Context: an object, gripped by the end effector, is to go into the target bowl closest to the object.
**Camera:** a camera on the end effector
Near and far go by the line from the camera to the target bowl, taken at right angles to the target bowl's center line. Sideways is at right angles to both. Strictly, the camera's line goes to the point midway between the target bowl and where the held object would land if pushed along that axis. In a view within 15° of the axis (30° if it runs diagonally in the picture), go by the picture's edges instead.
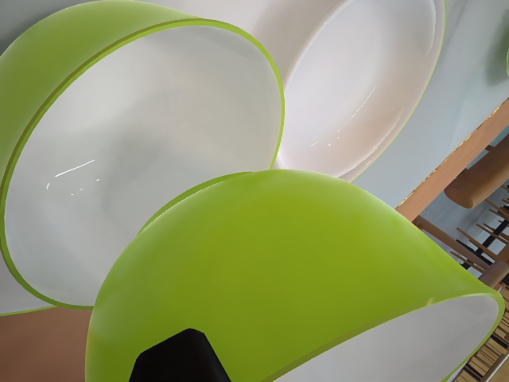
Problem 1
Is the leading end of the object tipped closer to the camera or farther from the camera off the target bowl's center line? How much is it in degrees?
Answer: Farther, 3°
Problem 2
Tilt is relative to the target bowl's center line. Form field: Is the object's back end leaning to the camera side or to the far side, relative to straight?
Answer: The back end leans 3° to the camera side.
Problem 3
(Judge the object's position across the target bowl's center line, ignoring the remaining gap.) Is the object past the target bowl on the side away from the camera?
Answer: Yes
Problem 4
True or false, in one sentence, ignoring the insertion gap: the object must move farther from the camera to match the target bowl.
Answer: False, it must not move farther from the camera.
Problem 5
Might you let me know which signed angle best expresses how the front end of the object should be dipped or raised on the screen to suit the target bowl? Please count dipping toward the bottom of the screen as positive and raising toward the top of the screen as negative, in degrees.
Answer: +16°
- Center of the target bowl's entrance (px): (167, 180)
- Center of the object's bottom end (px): (216, 239)
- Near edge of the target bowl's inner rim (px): (67, 87)
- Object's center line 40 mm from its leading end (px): (272, 343)
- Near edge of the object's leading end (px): (172, 198)
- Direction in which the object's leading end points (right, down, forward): [-0.44, -0.69, 0.57]
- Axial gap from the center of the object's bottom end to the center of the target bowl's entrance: 27 mm
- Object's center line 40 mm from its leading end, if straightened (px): (303, 319)
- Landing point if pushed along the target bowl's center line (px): (169, 195)
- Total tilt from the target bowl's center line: 16°
